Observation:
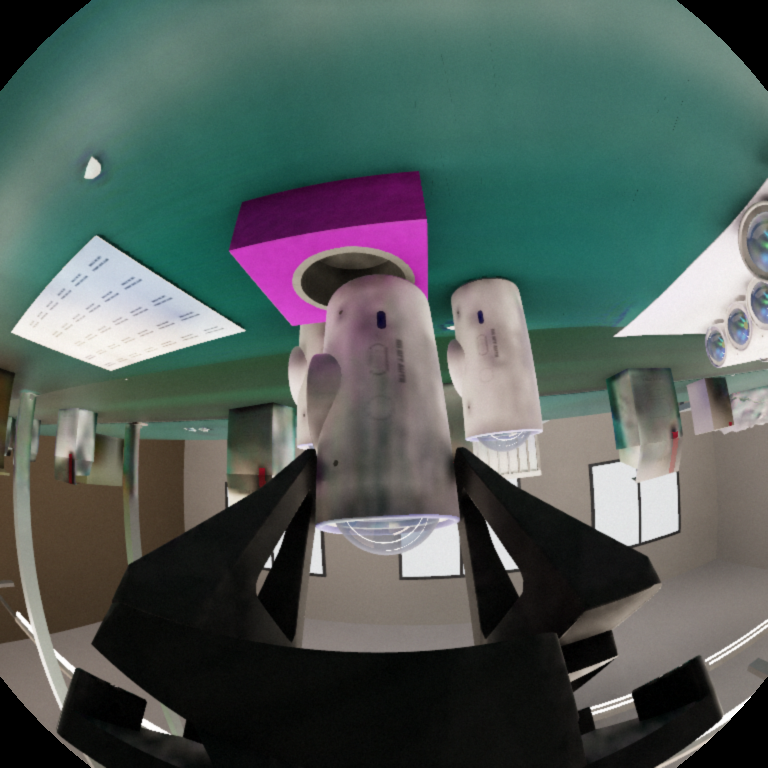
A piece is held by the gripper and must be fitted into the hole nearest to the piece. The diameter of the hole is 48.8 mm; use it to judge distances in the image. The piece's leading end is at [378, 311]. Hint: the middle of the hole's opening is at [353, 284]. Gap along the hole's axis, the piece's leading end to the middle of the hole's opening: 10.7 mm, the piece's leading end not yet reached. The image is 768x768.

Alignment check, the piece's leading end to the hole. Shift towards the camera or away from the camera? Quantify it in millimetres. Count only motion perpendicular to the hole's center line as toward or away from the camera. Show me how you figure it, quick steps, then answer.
Leading end at [378, 311], hole at [353, 284]
Gap along the axis ≈ 10.7 mm
Pushed straight in, it lands at [377, 292]
Its miss has a component of 8.1 px away from the camera
Scale that way ≈ 1.11 px/mm
Offset = 8.1 / 1.11 = 7.3 mm
Answer: towards, 7.3 mm
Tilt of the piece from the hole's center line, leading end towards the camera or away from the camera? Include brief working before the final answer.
If it were straight, the piece would be seen about 62° from end-on
It's seen about 46° from end-on
Its rear end leans 62 - 46 = 16° towards the camera, so its leading end points away from the camera
Answer: away
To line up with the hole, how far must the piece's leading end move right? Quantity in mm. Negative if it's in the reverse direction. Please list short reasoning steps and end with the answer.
Leading end at [378, 311], hole at [353, 284]
Gap along the axis ≈ 10.7 mm
Pushed straight in, it lands at [377, 292]
Its miss has a component of 23.8 px right
Scale that way ≈ 2.12 px/mm
Offset = 23.8 / 2.12 = 11.2 mm
Answer: -11.2
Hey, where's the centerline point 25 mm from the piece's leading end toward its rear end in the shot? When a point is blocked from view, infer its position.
[379, 354]
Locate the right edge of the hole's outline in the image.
[406, 284]
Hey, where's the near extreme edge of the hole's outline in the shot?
[351, 252]
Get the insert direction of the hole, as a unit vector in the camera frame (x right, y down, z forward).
[-0.04, -0.96, 0.27]
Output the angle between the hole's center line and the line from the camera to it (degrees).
57 degrees
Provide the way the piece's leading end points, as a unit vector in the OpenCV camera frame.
[-0.04, -0.85, 0.52]
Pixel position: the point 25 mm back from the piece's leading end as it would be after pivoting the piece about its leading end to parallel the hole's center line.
[379, 361]
